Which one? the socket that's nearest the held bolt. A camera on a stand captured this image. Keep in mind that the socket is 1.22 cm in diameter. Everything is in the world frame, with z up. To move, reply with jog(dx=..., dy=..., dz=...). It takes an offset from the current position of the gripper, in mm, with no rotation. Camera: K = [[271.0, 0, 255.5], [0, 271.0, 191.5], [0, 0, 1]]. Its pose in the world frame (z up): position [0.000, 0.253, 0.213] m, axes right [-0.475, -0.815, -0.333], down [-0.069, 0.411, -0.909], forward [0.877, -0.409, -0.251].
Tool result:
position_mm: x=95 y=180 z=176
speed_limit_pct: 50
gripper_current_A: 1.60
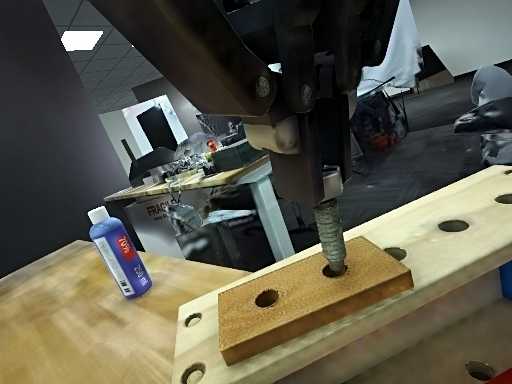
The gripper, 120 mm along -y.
jog(dx=0, dy=-120, dz=0)
